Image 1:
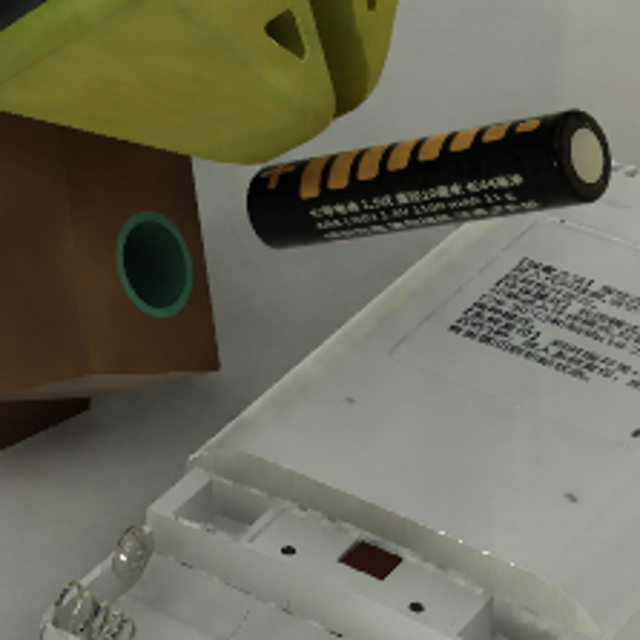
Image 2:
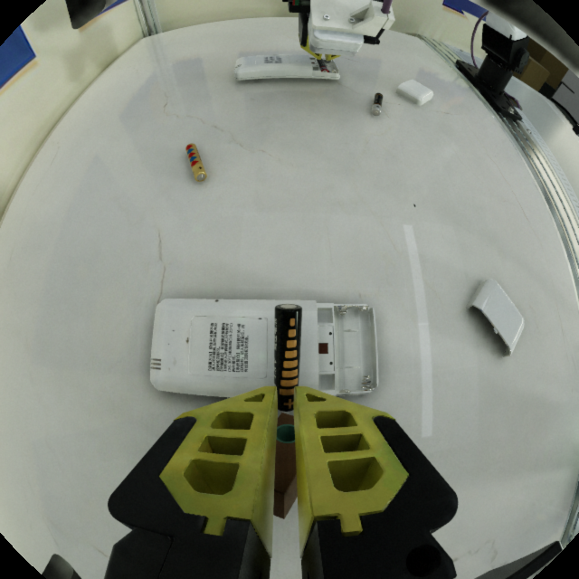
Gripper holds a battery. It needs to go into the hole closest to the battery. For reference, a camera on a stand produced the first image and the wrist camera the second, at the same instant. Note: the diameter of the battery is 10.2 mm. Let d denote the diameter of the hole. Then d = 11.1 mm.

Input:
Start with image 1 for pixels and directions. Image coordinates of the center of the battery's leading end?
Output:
(265, 209)
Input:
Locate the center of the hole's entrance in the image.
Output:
(155, 264)
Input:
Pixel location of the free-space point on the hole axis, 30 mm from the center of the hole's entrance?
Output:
(340, 217)
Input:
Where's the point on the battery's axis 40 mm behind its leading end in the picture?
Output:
(550, 161)
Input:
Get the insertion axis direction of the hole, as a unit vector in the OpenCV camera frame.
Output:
[-0.65, 0.22, 0.72]
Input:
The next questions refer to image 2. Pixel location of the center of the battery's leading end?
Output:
(285, 407)
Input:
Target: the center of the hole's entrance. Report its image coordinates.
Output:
(287, 433)
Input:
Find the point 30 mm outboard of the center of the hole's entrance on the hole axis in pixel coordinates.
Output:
(288, 383)
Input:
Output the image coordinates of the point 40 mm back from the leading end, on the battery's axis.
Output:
(288, 318)
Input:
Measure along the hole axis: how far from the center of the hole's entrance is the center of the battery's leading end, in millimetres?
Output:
19.3 mm
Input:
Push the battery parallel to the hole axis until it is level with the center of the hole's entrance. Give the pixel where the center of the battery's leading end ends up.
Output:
(285, 437)
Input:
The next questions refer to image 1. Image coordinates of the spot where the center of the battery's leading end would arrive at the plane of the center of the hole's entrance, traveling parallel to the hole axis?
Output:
(149, 240)
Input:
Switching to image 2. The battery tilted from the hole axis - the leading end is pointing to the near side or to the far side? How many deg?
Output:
near side, 4°
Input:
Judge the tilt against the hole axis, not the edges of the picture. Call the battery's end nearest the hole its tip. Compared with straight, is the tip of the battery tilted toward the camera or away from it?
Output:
The tip is tilted 4° toward the camera.
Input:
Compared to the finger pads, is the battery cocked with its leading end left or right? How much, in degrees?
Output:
left, 1°
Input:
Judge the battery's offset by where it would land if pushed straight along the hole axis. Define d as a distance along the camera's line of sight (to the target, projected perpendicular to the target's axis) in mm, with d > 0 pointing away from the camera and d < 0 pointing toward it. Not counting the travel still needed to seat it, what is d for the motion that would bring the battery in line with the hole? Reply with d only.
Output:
2.9
